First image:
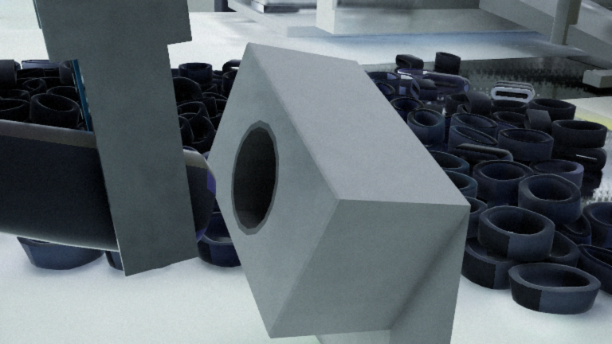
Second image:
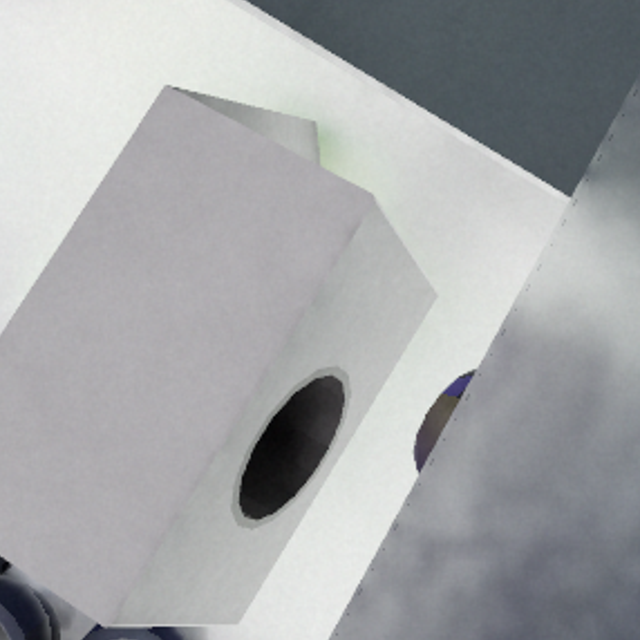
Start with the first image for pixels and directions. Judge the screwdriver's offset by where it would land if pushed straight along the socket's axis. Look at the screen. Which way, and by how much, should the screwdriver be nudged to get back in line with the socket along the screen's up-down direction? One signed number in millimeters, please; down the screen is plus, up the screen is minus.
-8.5 mm
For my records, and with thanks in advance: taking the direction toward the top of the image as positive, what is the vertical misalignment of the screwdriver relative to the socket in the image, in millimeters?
-8.5 mm
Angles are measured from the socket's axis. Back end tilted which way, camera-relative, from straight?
Toward the camera.
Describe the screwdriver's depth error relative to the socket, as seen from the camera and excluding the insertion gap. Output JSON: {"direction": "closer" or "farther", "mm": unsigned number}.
{"direction": "closer", "mm": 15.6}
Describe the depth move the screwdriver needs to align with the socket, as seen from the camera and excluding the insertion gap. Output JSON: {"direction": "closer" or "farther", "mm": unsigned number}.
{"direction": "farther", "mm": 15.6}
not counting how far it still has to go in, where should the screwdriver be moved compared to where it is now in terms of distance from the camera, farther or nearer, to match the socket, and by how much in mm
farther, 15.6 mm
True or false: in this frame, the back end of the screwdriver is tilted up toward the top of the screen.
True
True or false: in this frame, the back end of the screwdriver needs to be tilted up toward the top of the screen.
False
